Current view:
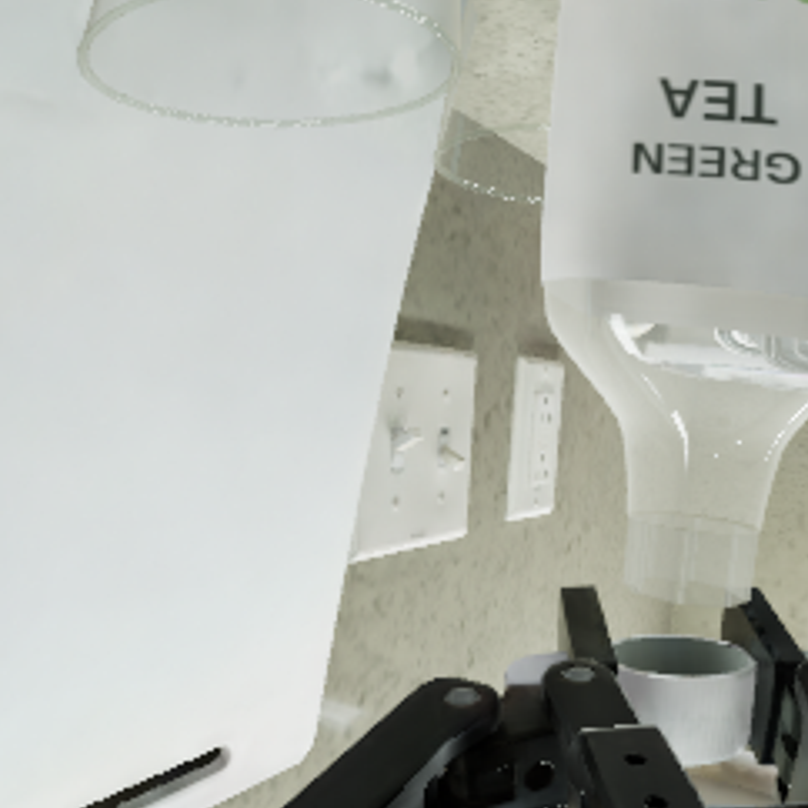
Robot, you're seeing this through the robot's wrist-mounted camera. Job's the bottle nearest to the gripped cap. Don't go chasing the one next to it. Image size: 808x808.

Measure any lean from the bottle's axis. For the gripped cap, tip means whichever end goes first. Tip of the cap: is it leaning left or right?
Left.
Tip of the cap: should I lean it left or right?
Right.
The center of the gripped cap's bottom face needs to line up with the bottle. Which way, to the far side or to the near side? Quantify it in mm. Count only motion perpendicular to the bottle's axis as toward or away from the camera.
Can't tell exactly from this view: probably between 2.0 mm to the near side and 11.0 mm to the far side. A closer look or another angle would help.
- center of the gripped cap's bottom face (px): [677, 654]
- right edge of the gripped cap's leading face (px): [757, 660]
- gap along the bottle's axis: 11.1 mm
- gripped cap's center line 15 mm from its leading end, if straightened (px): [667, 727]
